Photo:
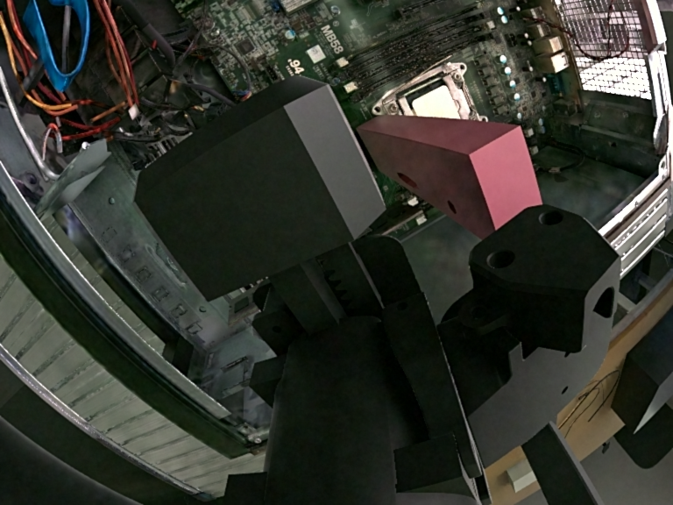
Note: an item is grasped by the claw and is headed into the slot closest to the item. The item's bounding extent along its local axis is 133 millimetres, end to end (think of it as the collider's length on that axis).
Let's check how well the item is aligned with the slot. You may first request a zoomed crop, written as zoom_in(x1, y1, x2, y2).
zoom_in(330, 110, 490, 270)
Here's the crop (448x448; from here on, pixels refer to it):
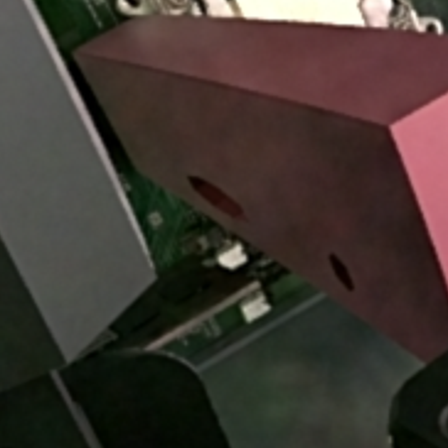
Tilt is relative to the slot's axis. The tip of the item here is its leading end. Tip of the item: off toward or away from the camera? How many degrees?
Away, 8°
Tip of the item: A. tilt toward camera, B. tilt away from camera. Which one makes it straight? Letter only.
A
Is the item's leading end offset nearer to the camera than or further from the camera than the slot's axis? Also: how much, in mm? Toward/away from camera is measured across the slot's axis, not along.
Hard to tell from this view: probably between 10.0 mm nearer and 2.0 mm further. A closer look or another angle would help.
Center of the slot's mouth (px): [215, 197]
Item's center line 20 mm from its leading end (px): [152, 311]
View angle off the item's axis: 72°
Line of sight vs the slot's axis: 78°
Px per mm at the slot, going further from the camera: 0.9
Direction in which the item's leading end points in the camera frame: [0.86, -0.51, 0.06]
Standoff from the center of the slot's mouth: 7.3 mm
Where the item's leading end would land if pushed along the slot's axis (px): [252, 252]
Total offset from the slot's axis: 15.7 mm
